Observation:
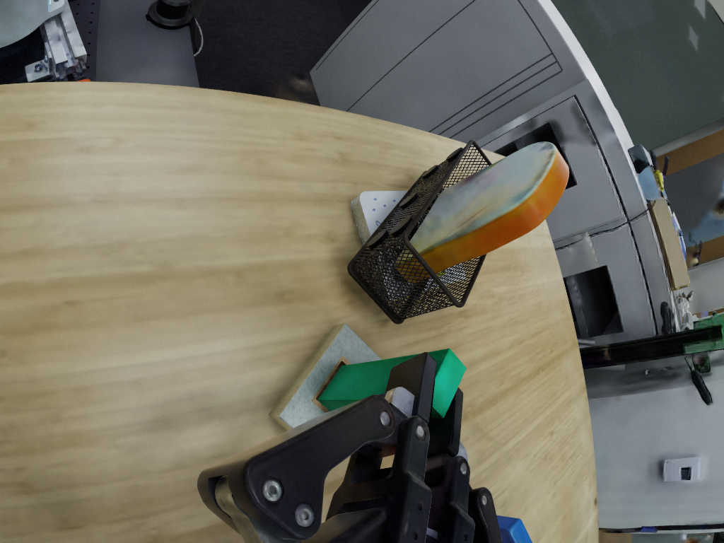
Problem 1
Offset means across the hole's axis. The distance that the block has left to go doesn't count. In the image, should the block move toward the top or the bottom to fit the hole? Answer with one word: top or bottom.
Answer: top
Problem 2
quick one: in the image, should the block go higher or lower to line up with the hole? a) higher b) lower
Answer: a
